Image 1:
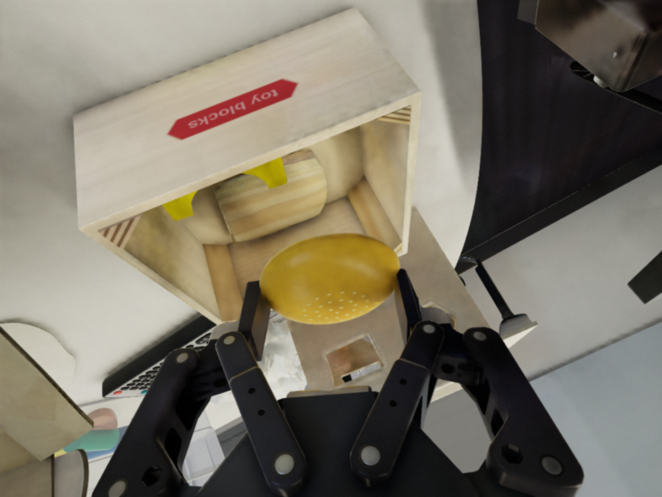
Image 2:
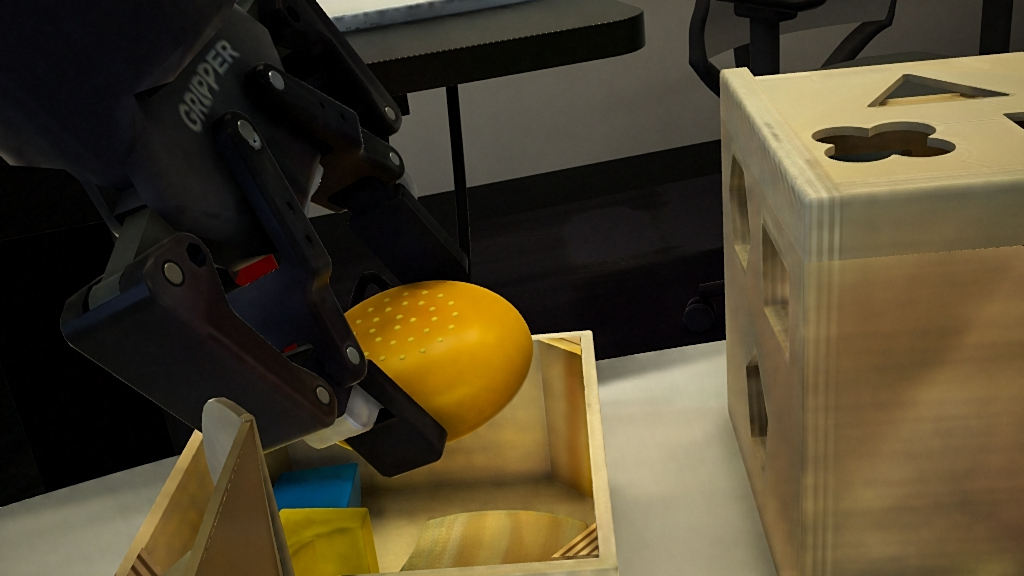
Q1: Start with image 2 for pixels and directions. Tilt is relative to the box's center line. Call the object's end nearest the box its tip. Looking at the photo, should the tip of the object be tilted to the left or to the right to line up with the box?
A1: To the left.
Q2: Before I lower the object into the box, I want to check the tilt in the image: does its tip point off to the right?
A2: Yes
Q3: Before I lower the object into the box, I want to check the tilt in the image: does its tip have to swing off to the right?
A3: No
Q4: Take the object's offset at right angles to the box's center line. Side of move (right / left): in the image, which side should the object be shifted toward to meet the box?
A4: Left
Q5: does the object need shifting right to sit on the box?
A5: no
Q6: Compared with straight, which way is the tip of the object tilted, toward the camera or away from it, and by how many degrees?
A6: Away from the camera, 10.0°
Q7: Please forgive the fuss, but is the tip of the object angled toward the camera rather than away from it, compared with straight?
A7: No
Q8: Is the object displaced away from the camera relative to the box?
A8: Yes
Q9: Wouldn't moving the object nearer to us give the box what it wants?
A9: Yes
